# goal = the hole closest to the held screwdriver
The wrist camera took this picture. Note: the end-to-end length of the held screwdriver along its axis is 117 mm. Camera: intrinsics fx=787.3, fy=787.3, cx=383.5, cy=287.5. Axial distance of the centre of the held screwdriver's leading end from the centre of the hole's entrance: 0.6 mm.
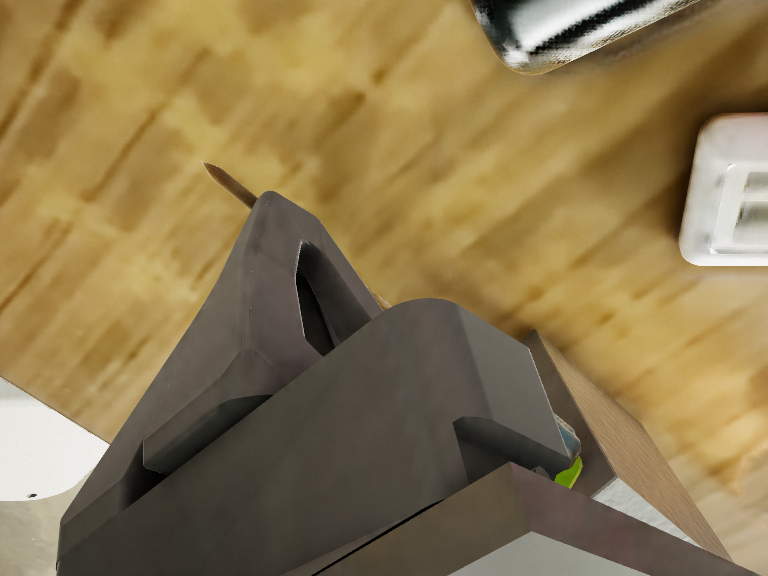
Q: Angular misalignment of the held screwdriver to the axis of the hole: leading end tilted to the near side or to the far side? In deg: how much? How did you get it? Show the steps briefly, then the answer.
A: Leading end at [565, 456]
50 mm back along its center line: [432, 349]
If it were straight, that would be at [428, 343]
The difference has a component of 6.8 px to the near side
At about 1.84 px/mm, that's 6.8 / 1.84 = 3.7 mm
Its back end leans asin(3.7 / 50) = 4° that way, so its leading end points to the far side
Final answer: Far side, 4 degrees

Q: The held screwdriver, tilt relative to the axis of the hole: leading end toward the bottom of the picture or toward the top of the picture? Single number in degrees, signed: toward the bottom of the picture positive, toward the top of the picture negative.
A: -1

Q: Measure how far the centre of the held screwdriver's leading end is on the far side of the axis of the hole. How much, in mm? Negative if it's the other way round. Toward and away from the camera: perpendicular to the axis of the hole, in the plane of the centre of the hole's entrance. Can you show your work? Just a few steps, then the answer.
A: Leading end at [565, 456], hole at [549, 476]
Gap along the axis ≈ 0.6 mm
Pushed straight in, it lands at [567, 457]
Its miss has a component of 2.4 px to the near side
Scale that way ≈ 2.48 px/mm
Offset = 2.4 / 2.48 = 1.0 mm
Final answer: -1.0

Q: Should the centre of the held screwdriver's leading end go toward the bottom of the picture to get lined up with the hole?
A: Yes

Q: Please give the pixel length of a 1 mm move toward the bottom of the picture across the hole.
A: 3.9

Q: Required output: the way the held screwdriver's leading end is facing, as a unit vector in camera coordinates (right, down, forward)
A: [0.71, 0.58, 0.41]

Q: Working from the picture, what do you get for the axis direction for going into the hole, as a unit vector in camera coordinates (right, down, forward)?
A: [0.72, 0.60, 0.34]
